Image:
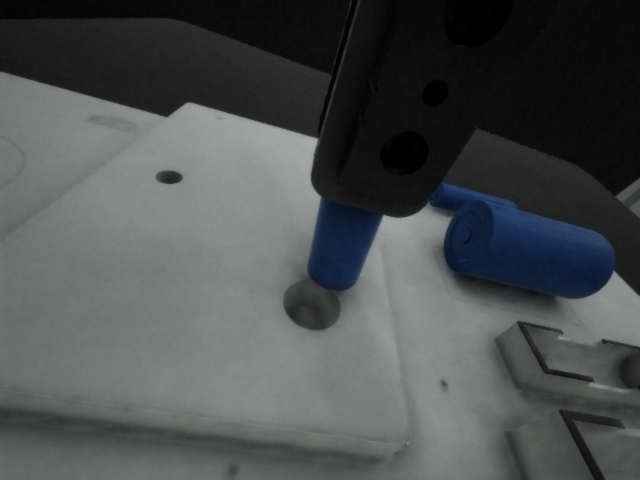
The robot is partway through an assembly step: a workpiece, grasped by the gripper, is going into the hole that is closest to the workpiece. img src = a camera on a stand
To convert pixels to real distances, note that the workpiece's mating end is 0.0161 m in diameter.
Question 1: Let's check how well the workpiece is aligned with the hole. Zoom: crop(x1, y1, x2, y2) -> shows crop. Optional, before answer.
crop(220, 170, 430, 380)
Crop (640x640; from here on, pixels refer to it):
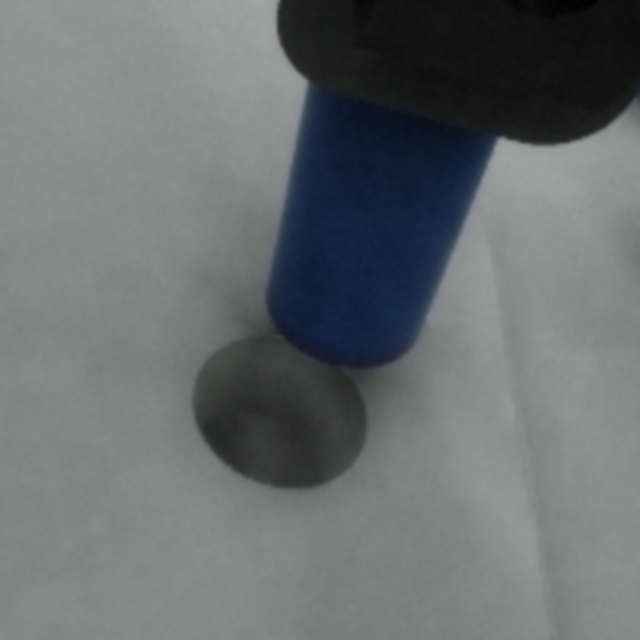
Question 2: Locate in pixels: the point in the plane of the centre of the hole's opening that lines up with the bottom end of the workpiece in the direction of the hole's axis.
(331, 335)
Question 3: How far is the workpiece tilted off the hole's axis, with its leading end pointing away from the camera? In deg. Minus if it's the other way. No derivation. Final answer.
2.2
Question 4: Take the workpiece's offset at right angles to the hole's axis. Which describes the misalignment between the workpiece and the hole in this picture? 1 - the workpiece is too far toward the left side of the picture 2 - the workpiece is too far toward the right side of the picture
2
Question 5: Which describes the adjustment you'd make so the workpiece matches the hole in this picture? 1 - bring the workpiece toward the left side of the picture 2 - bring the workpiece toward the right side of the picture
1
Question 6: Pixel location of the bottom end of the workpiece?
(344, 307)
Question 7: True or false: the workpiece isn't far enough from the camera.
False
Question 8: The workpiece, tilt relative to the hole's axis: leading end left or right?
Right
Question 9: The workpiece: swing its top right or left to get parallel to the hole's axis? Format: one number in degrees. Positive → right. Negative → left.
5.4
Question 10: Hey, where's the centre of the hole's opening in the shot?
(282, 406)
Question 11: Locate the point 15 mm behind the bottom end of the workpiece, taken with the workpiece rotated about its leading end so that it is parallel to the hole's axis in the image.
(392, 198)
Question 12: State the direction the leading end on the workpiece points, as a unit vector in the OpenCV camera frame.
[-0.16, 0.73, 0.66]
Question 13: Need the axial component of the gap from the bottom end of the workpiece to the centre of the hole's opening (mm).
4.6
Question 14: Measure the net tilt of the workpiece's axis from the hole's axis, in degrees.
5.9
